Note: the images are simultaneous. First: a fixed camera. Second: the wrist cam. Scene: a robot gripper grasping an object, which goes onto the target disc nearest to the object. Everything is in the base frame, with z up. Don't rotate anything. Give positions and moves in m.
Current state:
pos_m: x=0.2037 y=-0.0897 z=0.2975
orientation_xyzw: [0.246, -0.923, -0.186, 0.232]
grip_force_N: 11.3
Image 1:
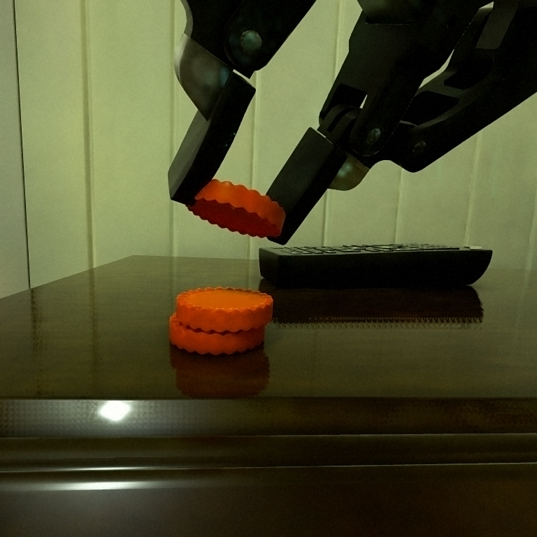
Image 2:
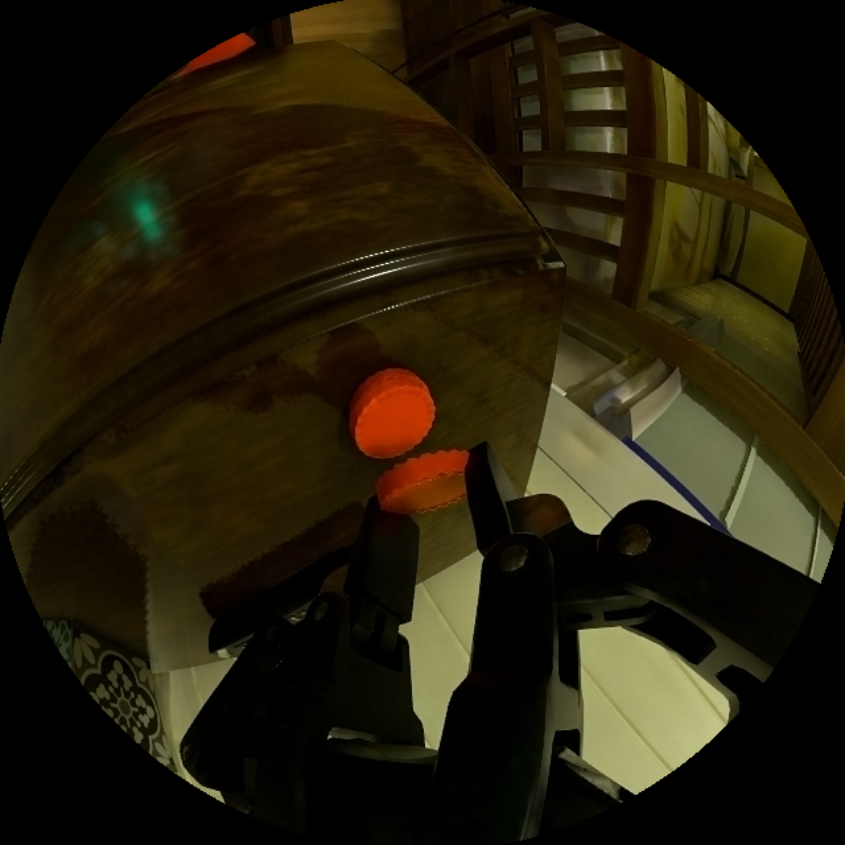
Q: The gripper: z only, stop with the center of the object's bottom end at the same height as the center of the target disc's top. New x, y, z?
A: x=0.2037 y=-0.0897 z=0.2725
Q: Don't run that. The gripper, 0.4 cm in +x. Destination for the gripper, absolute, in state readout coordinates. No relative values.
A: x=0.2077 y=-0.0897 z=0.2975
